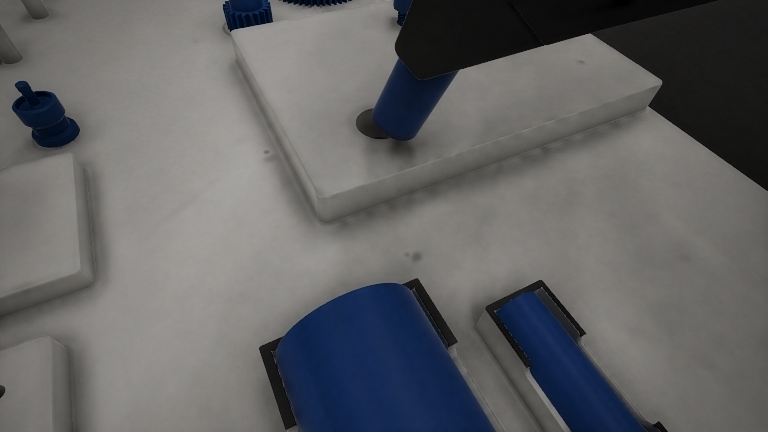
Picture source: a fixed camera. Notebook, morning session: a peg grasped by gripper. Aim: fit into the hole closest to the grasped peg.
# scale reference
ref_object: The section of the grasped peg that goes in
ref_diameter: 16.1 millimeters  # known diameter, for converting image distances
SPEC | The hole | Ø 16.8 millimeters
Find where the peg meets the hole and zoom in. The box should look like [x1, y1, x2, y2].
[340, 50, 500, 210]
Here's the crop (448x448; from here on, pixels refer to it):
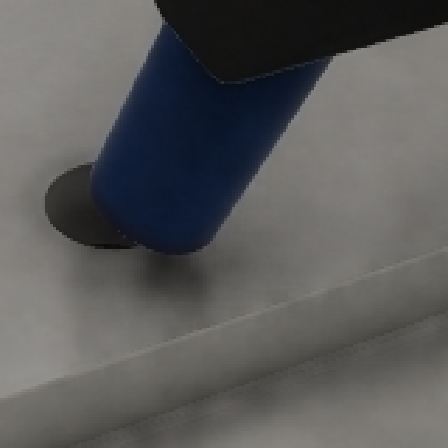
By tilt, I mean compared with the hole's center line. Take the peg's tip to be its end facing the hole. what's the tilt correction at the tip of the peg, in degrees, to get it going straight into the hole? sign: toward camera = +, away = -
+6°
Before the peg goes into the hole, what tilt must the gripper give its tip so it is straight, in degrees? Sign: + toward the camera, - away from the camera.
+6°
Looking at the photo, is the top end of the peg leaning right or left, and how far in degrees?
Right, 19°
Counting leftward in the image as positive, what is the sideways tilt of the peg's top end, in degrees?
-19°
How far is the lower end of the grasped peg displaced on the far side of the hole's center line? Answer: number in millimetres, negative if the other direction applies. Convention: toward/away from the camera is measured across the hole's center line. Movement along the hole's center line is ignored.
-8.5
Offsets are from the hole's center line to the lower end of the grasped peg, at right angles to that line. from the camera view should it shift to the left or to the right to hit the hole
to the left
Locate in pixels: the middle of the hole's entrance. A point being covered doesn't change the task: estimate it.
[112, 203]
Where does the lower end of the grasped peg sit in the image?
[153, 202]
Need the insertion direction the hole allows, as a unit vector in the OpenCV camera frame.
[-0.04, 0.62, 0.78]
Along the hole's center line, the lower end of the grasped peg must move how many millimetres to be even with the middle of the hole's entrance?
7.3 mm
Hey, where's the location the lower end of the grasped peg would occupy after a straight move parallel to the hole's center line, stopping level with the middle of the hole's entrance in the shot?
[149, 251]
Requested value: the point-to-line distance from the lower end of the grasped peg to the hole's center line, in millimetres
9.8 mm
